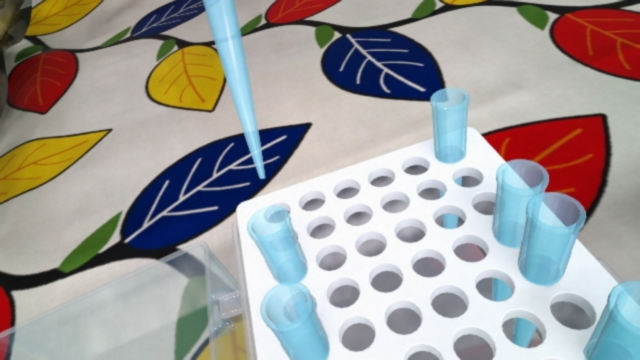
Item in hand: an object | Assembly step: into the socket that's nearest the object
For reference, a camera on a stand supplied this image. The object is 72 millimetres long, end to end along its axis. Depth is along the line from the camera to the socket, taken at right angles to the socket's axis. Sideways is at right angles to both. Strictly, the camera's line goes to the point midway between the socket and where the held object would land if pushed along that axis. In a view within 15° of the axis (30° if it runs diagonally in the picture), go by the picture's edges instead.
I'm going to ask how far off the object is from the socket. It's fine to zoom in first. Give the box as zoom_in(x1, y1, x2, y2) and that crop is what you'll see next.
zoom_in(140, 50, 340, 250)
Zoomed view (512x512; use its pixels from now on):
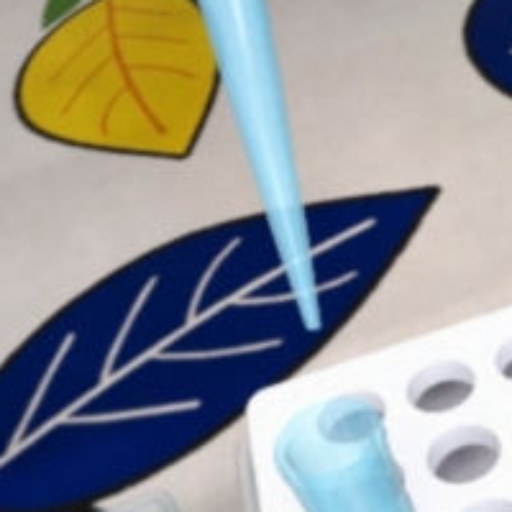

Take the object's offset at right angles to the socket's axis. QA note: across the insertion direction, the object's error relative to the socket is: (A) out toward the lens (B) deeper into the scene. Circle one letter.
B

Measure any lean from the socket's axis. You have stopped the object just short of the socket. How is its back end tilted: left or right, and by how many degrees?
Right, 9°

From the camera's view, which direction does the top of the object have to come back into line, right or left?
Left

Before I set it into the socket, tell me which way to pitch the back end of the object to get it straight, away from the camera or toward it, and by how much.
Toward the camera by 20°

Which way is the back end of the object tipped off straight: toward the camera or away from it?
The back end is tipped away from the camera.

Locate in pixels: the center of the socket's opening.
[350, 414]

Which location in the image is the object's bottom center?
[313, 327]

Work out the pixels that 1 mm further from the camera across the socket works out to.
6.4

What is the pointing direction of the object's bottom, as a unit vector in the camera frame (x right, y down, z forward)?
[0.17, 0.91, 0.38]

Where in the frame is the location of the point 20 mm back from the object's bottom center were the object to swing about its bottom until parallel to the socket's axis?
[248, 176]

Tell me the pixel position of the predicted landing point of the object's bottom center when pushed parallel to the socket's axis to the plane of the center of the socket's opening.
[347, 404]

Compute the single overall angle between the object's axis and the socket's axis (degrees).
22
